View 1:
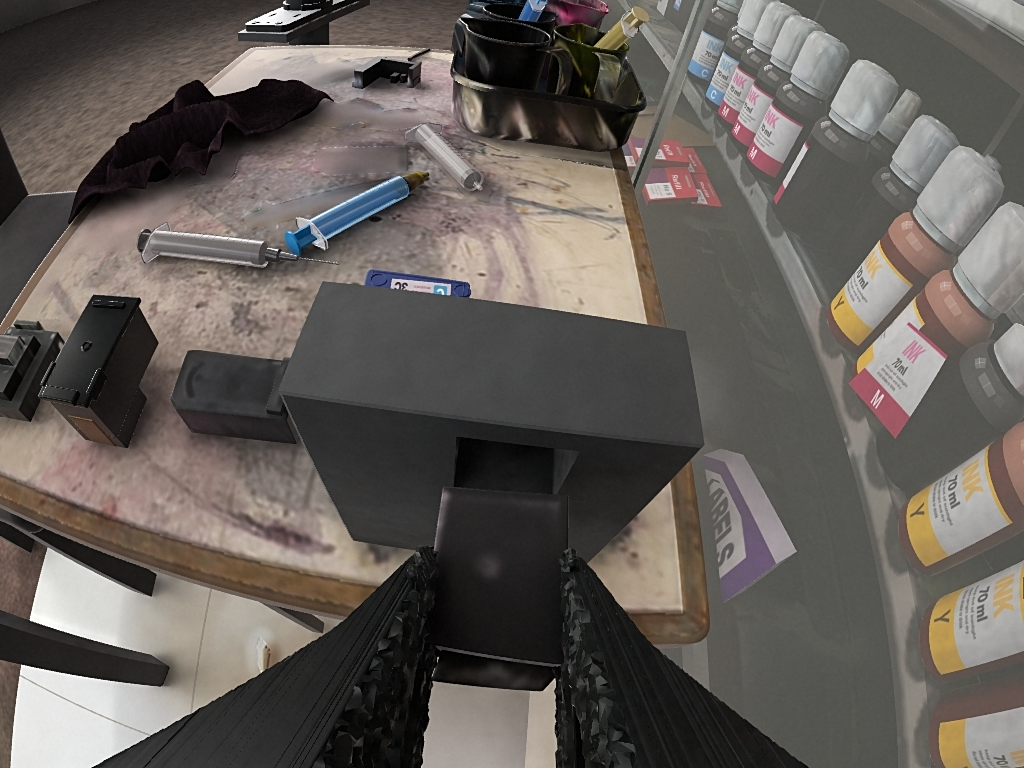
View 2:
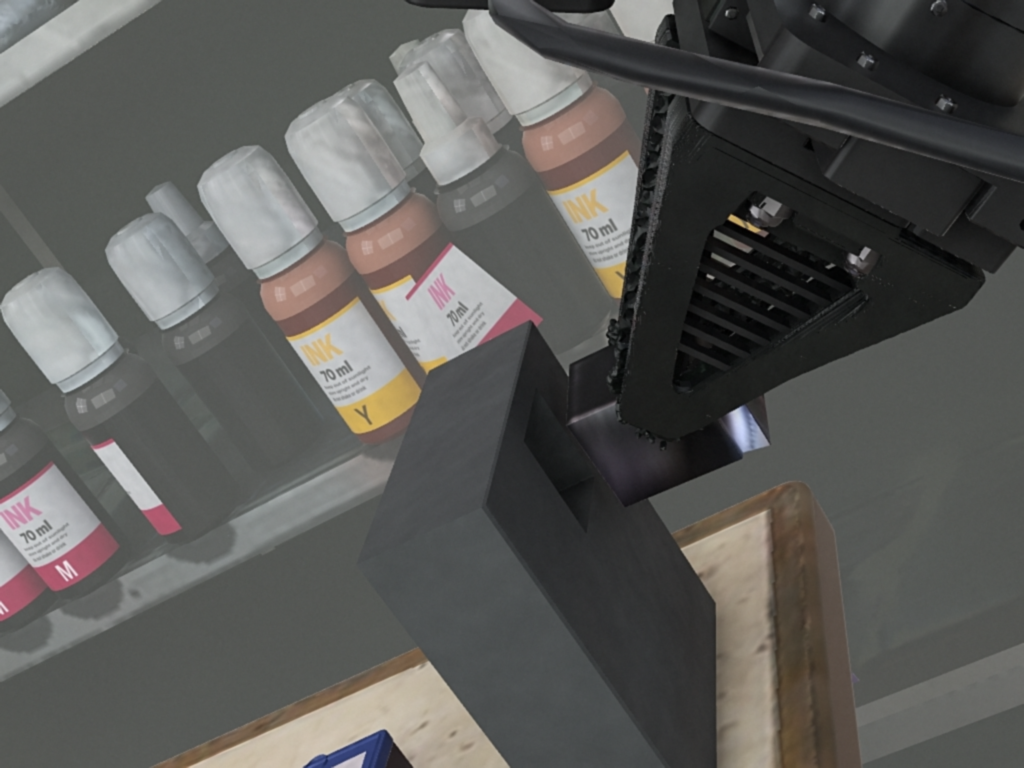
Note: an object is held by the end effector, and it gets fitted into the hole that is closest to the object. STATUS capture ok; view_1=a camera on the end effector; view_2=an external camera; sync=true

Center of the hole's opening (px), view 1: (510,472)
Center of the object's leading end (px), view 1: (506,513)
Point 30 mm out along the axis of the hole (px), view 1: (500,600)
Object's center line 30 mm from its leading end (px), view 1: (493,650)
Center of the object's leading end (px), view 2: (596,435)
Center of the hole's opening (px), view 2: (560,459)
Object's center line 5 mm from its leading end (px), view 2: (614,427)
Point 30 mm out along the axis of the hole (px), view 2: (670,408)
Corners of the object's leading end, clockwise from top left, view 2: (568,363), (624,444), (624,508), (565,425)
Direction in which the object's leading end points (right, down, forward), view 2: [-0.85, 0.39, 0.34]
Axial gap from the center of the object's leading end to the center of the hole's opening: 11 mm
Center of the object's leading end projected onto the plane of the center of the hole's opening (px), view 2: (556,453)
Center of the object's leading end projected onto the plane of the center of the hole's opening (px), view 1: (510,469)
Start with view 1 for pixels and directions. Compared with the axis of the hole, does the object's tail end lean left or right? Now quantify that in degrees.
Left, 1°
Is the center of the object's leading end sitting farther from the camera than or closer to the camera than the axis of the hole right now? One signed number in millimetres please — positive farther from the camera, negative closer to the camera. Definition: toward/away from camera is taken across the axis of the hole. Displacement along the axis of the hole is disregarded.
-2
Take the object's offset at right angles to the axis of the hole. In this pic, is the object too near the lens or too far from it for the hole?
Too near
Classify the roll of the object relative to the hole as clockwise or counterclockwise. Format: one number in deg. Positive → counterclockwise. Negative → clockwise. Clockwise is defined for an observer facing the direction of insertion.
8
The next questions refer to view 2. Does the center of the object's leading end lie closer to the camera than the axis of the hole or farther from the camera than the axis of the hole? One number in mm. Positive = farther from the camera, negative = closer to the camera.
-1
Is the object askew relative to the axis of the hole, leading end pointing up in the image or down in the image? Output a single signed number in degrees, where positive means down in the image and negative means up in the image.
-1
